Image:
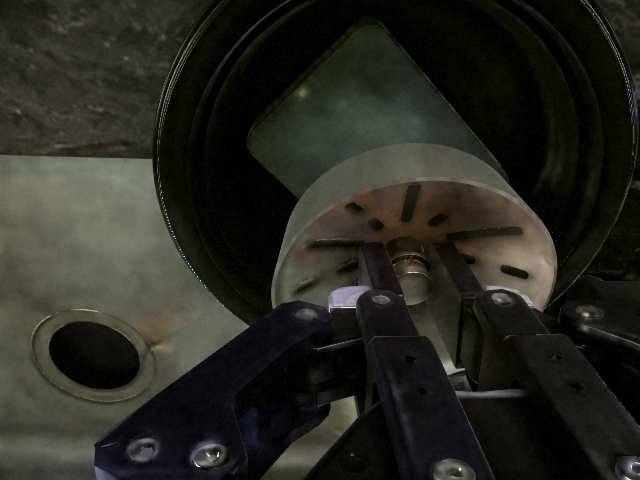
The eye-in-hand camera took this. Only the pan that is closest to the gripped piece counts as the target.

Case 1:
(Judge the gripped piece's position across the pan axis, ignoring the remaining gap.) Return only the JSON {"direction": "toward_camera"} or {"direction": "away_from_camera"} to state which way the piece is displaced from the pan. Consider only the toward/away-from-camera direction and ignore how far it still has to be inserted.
{"direction": "away_from_camera"}
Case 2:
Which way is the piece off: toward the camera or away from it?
Away from the camera, 6.7 mm.
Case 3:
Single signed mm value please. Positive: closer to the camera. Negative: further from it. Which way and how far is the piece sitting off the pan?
-6.7
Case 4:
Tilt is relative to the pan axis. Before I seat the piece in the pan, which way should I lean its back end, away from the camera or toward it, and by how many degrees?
Toward the camera, by 8.7 degrees.
